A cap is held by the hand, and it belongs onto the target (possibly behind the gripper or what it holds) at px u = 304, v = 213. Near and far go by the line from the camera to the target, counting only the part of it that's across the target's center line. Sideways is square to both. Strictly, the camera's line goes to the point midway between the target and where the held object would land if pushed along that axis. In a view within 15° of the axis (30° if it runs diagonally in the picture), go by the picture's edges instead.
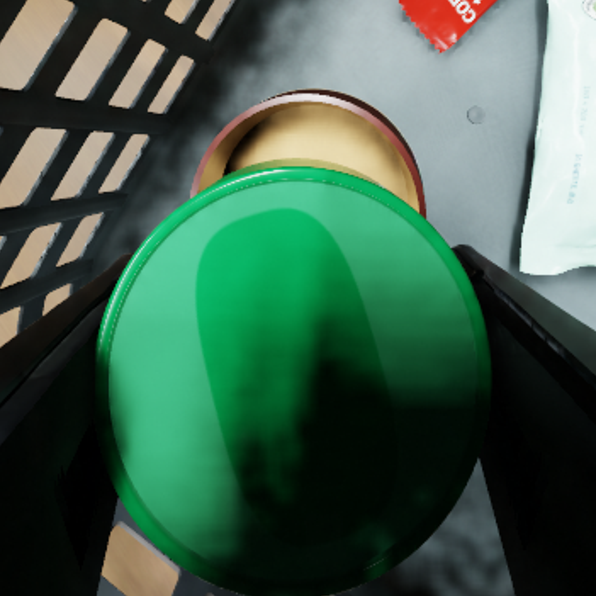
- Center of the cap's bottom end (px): (295, 316)
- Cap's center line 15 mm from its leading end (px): (295, 353)
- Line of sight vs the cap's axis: 22°

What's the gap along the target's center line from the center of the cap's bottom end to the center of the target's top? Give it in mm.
Hard to tell when looking along the axis: roughly 4 to 15 mm. A look from the side would settle it.
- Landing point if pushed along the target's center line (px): (301, 296)
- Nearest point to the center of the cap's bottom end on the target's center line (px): (299, 223)

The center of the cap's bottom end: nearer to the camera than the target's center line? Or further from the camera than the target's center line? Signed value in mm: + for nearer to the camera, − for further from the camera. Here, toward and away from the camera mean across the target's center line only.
-18.4

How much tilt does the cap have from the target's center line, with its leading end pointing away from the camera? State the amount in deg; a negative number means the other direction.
3

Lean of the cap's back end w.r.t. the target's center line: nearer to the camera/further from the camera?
Nearer
